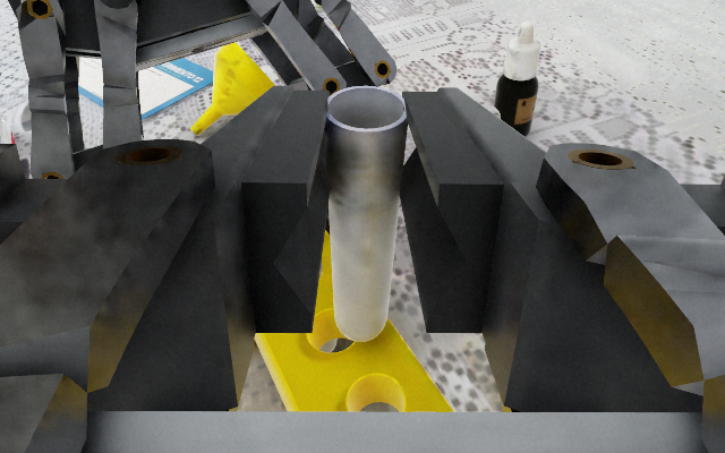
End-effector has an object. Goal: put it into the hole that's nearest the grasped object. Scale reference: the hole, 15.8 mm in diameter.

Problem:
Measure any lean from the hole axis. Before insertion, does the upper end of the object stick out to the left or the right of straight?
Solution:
right
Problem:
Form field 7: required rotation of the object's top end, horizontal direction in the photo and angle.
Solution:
Left, 5°
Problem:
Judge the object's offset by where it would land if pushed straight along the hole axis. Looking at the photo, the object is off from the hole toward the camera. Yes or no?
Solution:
Yes
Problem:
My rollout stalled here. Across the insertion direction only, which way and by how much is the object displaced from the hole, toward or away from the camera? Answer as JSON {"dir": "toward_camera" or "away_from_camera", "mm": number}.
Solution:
{"dir": "toward_camera", "mm": 3}
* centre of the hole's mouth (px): (333, 329)
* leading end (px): (360, 325)
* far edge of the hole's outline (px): (330, 308)
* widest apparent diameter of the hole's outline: 51 px
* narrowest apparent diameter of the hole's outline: 43 px
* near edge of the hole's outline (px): (336, 351)
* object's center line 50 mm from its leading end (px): (363, 204)
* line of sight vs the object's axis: 34 degrees
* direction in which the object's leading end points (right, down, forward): [-0.02, 0.71, 0.71]
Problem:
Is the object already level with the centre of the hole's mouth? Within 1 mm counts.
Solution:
no
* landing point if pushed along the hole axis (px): (361, 333)
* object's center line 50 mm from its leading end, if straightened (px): (344, 205)
